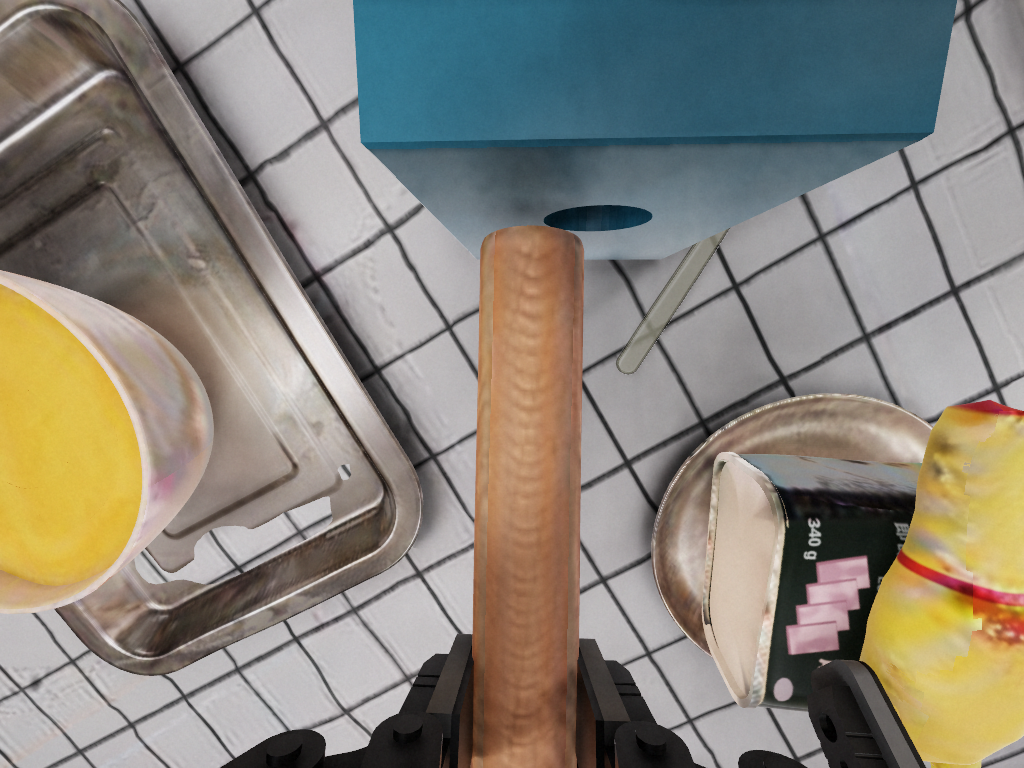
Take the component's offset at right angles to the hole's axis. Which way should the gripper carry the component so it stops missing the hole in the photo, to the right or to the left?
It should carry it to the right.
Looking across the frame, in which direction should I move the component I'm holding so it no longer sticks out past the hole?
To the right.
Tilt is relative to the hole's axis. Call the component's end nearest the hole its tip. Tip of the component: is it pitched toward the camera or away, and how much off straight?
Away, 9.4°
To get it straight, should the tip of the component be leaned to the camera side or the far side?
Lean it 9.4° to the camera side.
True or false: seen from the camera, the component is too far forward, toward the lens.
True
